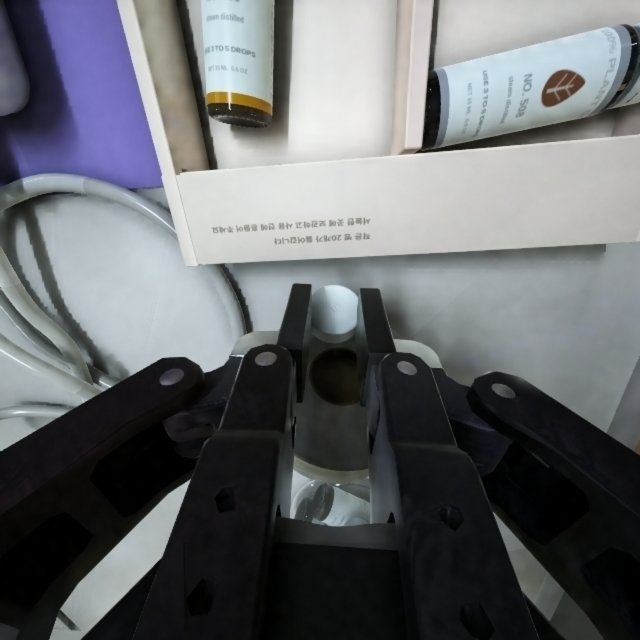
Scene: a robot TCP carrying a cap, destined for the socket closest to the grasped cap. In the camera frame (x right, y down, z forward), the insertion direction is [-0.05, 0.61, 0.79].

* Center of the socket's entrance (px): (340, 374)
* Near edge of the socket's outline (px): (336, 402)
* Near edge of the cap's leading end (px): (328, 342)
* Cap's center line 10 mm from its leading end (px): (334, 308)
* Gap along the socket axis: 14.5 mm
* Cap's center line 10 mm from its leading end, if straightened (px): (336, 302)
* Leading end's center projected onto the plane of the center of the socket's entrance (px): (330, 338)
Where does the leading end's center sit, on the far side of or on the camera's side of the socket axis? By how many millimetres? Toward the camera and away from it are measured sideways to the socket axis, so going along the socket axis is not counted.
Far side, 17.1 mm
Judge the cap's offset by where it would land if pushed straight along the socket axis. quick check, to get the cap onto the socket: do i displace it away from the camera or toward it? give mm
toward the camera, 17.1 mm
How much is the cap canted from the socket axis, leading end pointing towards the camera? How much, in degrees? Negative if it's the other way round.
-15
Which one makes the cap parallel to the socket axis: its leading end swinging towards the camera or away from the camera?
Towards
